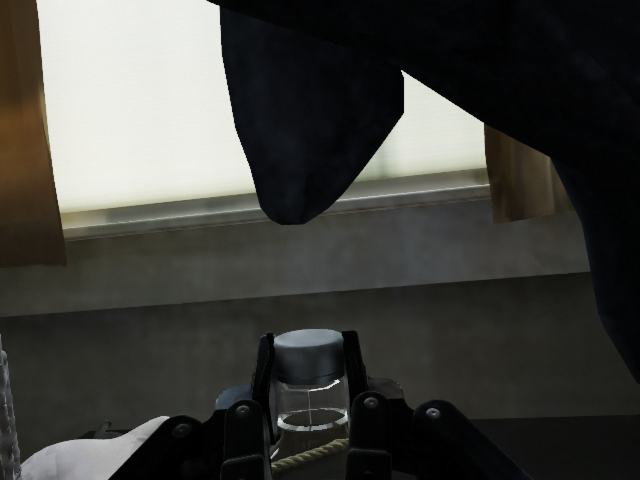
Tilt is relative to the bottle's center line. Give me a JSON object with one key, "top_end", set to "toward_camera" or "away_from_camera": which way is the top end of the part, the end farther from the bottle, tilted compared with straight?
{"top_end": "toward_camera"}
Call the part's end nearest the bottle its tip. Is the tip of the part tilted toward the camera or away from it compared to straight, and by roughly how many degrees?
Away from the camera, 4°
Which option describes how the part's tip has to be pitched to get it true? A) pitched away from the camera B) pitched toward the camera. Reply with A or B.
B
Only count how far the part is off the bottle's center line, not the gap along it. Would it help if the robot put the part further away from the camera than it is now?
Yes
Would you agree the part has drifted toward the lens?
Yes
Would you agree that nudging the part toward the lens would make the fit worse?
Yes
